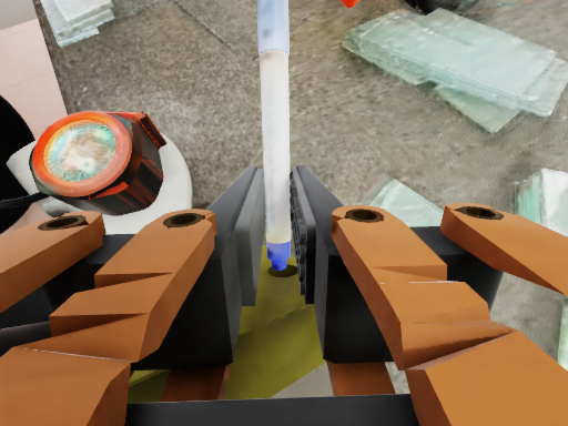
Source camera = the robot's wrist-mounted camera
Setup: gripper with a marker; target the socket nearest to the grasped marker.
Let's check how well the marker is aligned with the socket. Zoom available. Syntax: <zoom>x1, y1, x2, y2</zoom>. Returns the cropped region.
<zoom>210, 200, 330, 320</zoom>
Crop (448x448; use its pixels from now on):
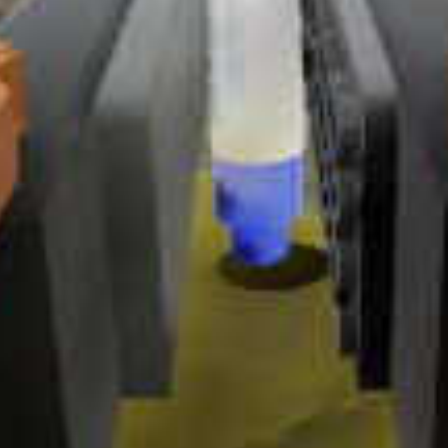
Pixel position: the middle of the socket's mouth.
x=273, y=264
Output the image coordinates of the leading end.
x=260, y=253
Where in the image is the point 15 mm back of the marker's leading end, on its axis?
x=257, y=134
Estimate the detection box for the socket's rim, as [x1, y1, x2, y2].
[215, 241, 332, 290]
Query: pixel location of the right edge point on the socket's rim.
x=333, y=262
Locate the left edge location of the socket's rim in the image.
x=214, y=266
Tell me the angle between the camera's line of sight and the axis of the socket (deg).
65
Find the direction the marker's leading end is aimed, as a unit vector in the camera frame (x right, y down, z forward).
[0.02, 0.98, 0.20]
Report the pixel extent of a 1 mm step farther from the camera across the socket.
3.5
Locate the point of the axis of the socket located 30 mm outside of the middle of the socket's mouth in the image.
x=267, y=22
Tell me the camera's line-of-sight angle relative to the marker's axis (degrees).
66
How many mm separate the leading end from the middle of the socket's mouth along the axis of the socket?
1.5 mm
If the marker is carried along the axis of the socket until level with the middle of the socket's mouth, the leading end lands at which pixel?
x=260, y=264
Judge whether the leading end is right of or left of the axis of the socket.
Left
